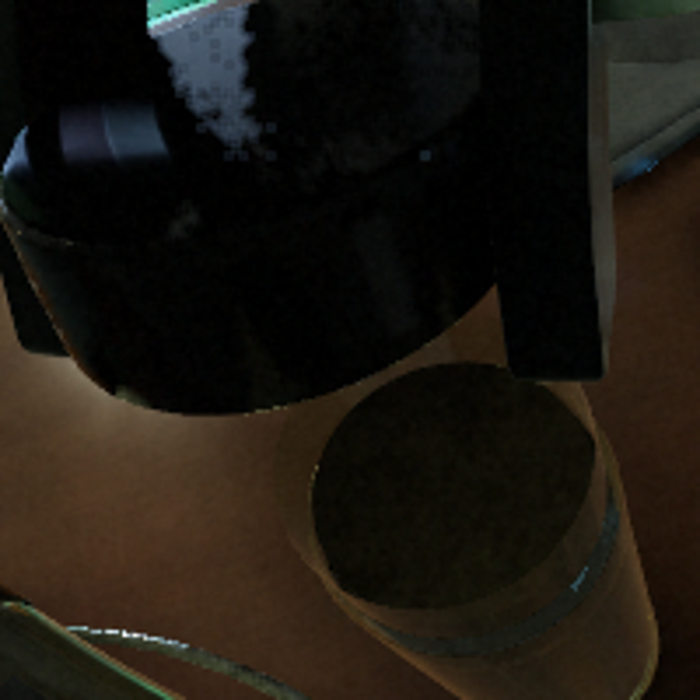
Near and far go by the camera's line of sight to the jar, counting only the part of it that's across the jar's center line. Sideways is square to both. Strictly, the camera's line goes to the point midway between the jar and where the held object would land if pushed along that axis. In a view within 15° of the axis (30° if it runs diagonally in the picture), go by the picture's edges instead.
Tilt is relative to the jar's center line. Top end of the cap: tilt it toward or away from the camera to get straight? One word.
toward
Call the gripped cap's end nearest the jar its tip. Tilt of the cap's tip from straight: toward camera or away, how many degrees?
Toward, 8°
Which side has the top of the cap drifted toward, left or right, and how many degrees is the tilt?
Right, 7°
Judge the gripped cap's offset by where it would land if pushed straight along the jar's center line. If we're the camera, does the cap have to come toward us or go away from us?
toward us
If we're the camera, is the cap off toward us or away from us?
away from us
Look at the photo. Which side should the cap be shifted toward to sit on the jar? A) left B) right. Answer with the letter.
B
